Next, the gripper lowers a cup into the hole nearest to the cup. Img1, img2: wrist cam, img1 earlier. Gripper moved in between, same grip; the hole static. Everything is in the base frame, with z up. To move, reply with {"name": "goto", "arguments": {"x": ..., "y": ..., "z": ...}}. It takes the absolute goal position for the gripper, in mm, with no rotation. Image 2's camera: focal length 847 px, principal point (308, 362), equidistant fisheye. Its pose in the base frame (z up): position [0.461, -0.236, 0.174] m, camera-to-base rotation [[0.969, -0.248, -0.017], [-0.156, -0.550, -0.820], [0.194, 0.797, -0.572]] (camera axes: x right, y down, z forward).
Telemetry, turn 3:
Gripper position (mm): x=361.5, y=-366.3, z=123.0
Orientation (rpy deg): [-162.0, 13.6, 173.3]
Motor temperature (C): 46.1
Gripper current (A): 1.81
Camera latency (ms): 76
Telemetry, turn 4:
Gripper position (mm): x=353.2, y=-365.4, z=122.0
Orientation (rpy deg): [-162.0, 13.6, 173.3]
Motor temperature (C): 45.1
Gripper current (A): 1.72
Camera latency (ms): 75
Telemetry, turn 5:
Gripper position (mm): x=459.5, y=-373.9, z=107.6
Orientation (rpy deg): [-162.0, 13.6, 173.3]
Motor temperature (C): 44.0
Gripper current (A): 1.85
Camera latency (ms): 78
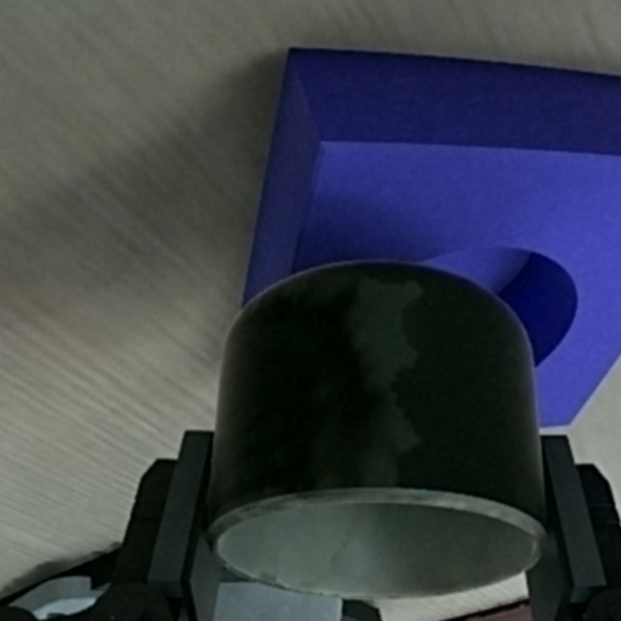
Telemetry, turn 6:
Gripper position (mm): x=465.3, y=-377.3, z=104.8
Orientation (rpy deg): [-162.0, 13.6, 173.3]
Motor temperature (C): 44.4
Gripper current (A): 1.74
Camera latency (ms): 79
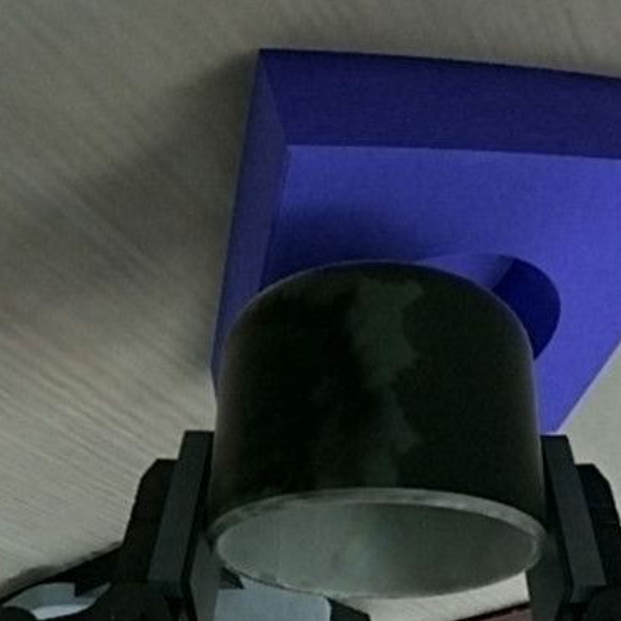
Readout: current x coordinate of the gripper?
465.3
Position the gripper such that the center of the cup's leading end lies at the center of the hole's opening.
{"name": "goto", "arguments": {"x": 478.9, "y": -403.1, "z": 93.1}}
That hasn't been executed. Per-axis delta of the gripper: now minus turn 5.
x=5.8, y=-3.4, z=-2.8
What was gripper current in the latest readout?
1.74 A
